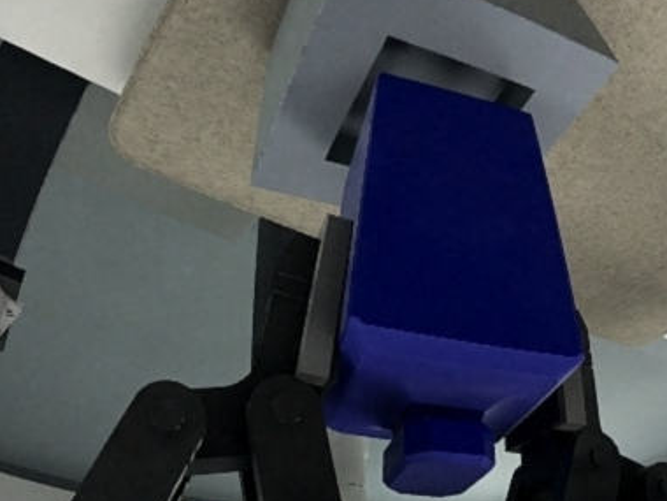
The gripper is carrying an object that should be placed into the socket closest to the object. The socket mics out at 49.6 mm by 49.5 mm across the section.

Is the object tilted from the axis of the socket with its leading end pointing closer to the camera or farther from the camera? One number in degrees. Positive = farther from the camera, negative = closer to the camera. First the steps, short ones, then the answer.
Leading end at (433, 151)
50 mm back along its center line: (434, 289)
If it were straight, that would be at (462, 298)
The difference has a component of 12.1 px closer to the camera
At about 2.23 px/mm, that's 12.1 / 2.23 = 5.4 mm
Its back end leans asin(5.4 / 50) = 6° that way, so its leading end points farther from the camera
Answer: 6

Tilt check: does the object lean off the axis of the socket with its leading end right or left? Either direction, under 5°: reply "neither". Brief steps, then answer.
Leading end at (433, 151)
50 mm back along its center line: (434, 289)
If it were straight, that would be at (462, 298)
The difference has a component of 24.9 px left
At about 4.31 px/mm, that's 24.9 / 4.31 = 5.8 mm
Its back end leans asin(5.8 / 50) = 7° that way, so its leading end points right
Answer: Right

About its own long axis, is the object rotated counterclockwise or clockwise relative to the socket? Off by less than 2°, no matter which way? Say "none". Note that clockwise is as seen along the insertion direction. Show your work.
Across its leading end, its midline runs from (359, 133) to (503, 169)
Matched to the socket, that would run from (363, 124) to (498, 177)
So it's rolled about 9° counterclockwise
Answer: Counterclockwise

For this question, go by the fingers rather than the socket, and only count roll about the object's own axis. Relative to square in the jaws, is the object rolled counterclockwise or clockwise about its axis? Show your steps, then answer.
Across its leading end, its midline runs from (359, 133) to (503, 169)
Square in the fingers, that would run from (361, 128) to (500, 174)
So it's rolled about 6° counterclockwise
Answer: Counterclockwise
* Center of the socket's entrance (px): (427, 124)
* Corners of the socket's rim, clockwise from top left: (387, 34), (536, 89), (457, 194), (323, 160)
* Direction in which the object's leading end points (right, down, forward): [-0.01, -0.69, 0.73]
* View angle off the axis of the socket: 42°
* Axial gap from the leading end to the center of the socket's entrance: 11.8 mm
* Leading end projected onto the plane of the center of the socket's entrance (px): (428, 125)
